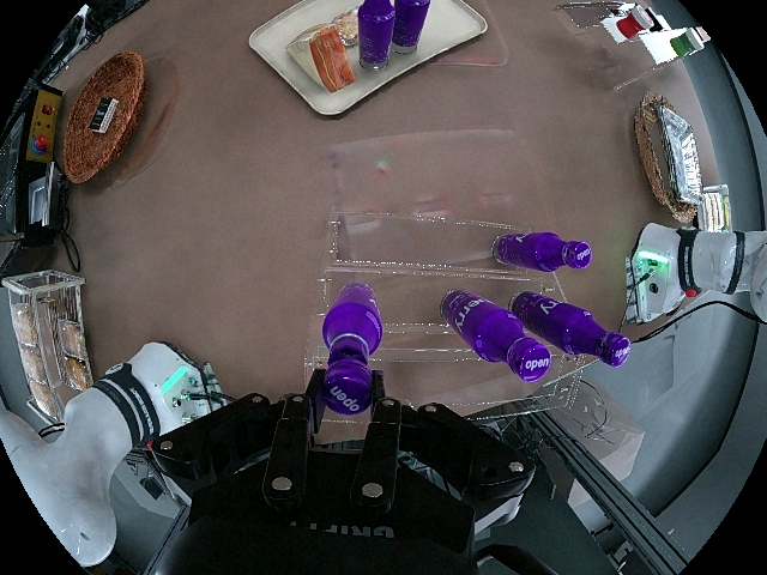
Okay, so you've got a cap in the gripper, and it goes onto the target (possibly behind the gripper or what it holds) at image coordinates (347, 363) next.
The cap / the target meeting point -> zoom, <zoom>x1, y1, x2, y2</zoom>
<zoom>300, 300, 420, 420</zoom>
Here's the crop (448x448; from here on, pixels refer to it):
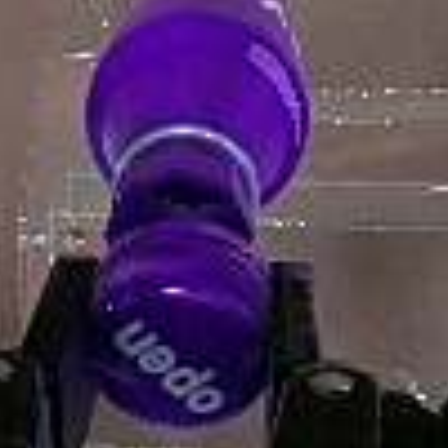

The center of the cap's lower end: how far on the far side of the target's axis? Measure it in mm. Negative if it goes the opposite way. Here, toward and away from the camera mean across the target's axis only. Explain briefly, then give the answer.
Leading end at [185, 296], target at [179, 236]
Gap along the axis ≈ 6.6 mm
Pushed straight on, it lands at [187, 278]
Its miss has a component of 40.2 px to the far side
Scale that way ≈ 5.44 px/mm
Offset = 40.2 / 5.44 = 7.4 mm
Final answer: 7.4

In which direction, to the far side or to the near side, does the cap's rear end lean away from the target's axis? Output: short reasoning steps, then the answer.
Leading end at [185, 296]
10 mm back along its center line: [180, 334]
If it were straight, that would be at [181, 326]
The difference has a component of 8.2 px to the far side
At about 5.66 px/mm, that's 8.2 / 5.66 = 1.4 mm
Its rear end leans asin(1.4 / 10) = 8° that way, so its leading end points to the near side
Final answer: Far side
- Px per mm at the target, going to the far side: 5.5
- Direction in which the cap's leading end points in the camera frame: [-0.03, -0.29, 0.96]
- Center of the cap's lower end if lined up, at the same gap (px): [176, 253]
